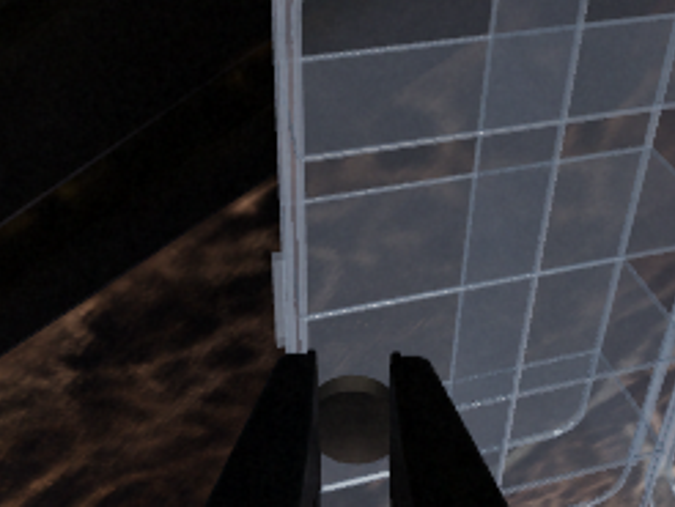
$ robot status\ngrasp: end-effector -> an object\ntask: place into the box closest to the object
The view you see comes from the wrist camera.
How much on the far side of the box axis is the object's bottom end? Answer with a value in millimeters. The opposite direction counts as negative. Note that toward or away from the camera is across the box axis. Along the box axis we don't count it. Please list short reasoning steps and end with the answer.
Leading end at (354, 403), box at (418, 360)
Gap along the axis ≈ 2.2 mm
Pushed straight in, it lands at (350, 388)
Its miss has a component of 2.5 px to the far side
Scale that way ≈ 4.66 px/mm
Offset = 2.5 / 4.66 = 0.5 mm
Answer: 0.5
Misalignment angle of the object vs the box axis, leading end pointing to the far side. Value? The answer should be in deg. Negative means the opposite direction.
12
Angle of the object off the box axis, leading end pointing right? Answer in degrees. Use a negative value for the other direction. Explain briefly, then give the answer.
Leading end at (354, 403)
10 mm back along its center line: (353, 477)
If it were straight, that would be at (375, 484)
The difference has a component of 18.7 px left
At about 8.58 px/mm, that's 18.7 / 8.58 = 2.2 mm
Its tail end leans asin(2.2 / 10) = 13° that way, so its leading end points right
Answer: 13
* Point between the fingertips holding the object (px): (353, 390)
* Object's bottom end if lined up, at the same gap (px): (423, 375)
